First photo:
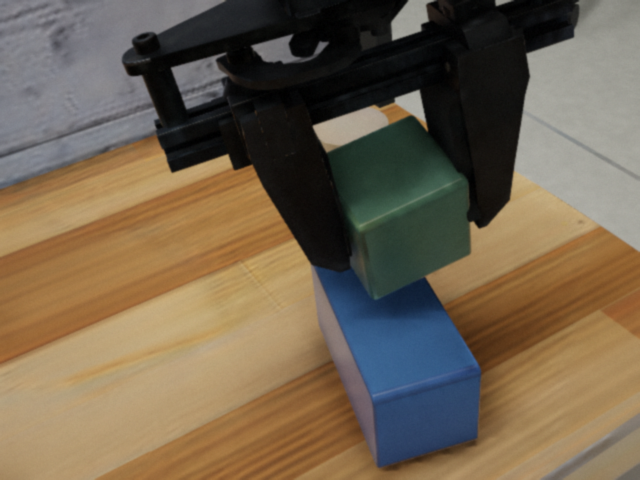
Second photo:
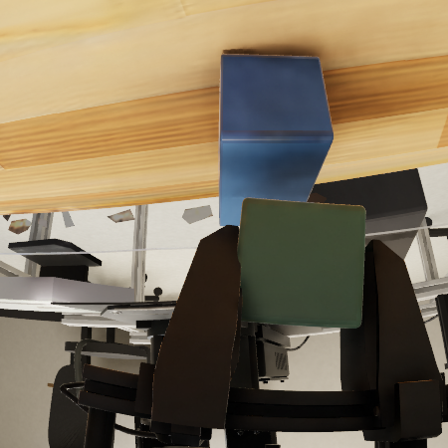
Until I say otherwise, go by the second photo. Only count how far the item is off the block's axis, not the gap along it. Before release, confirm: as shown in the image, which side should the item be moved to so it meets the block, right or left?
Left
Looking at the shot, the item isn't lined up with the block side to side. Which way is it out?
Right
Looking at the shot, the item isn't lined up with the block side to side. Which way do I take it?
Left
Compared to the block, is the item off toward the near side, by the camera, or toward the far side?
Toward the near side, 9.6 mm.
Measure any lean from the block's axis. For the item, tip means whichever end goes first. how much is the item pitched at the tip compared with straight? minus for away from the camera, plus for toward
+10°
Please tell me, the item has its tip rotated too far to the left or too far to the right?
Too far to the right.
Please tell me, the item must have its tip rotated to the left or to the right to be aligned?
To the left.
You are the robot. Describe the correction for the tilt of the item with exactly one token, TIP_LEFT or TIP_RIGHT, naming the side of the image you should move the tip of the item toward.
TIP_LEFT
